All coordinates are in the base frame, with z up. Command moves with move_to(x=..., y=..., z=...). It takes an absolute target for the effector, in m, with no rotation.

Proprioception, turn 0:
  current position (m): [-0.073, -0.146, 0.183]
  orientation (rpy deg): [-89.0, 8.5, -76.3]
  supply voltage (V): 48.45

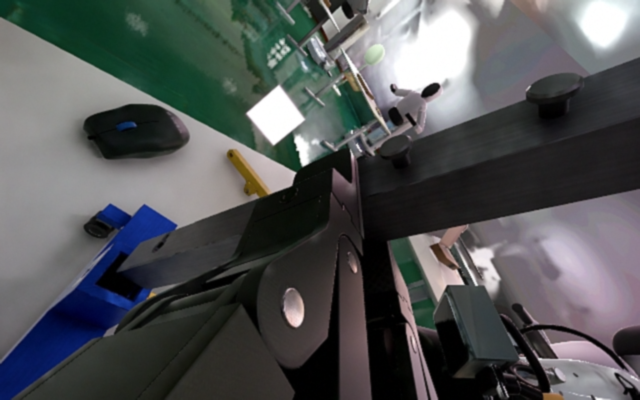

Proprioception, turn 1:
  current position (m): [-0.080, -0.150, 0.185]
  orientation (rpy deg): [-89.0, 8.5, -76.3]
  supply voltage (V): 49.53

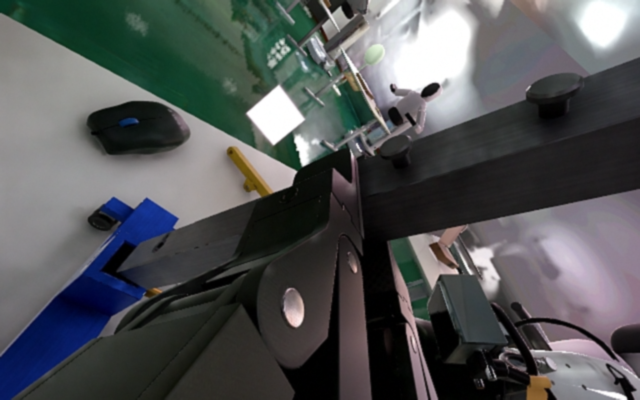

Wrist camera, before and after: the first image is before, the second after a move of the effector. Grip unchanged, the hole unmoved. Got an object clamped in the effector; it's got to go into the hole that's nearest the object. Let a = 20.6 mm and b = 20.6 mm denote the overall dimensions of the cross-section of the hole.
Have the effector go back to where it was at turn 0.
move_to(x=-0.073, y=-0.146, z=0.183)
